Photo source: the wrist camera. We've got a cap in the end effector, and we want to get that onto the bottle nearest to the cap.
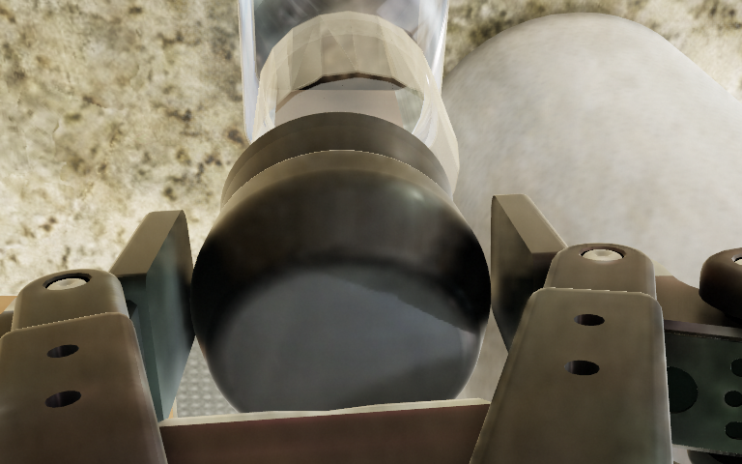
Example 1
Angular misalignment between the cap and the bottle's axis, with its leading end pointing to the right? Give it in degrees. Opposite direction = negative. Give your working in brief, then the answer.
Leading end at (337, 216)
30 mm back along its center line: (342, 312)
If it were straight, that would be at (343, 307)
The difference has a component of 1.7 px to the left
At about 5.77 px/mm, that's 1.7 / 5.77 = 0.3 mm
Its tail end leans asin(0.3 / 30) = 1° that way, so its leading end points to the right
Answer: 1
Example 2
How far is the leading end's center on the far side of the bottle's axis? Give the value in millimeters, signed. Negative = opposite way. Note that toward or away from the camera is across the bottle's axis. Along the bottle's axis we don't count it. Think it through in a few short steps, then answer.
Leading end at (337, 216), bottle at (355, 176)
Gap along the axis ≈ 5.5 mm
Pushed straight on, it lands at (336, 202)
Its miss has a component of 24.6 px further from the camera
Scale that way ≈ 4.15 px/mm
Offset = 24.6 / 4.15 = 5.9 mm
Answer: 5.9
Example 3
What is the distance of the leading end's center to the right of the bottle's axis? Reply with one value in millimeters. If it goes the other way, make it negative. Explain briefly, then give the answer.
Leading end at (337, 216), bottle at (355, 176)
Gap along the axis ≈ 5.5 mm
Pushed straight on, it lands at (336, 202)
Its miss has a component of 20.7 px to the left
Scale that way ≈ 4.78 px/mm
Offset = 20.7 / 4.78 = 4.3 mm
Answer: -4.3
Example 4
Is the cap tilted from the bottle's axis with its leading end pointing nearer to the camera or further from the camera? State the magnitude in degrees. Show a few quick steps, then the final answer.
If it were straight, the cap would be seen about 32° from end-on
It's seen about 34° from end-on
Its tail end leans 34 - 32 = 2° further from the camera, so its leading end points nearer to the camera
Answer: nearer, 2 deg
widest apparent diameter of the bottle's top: 207 px
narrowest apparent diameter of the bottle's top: 181 px
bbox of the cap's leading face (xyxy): [220, 111, 452, 305]
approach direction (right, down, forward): [-0.07, -0.54, 0.84]
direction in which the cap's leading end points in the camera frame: [-0.06, -0.57, 0.82]
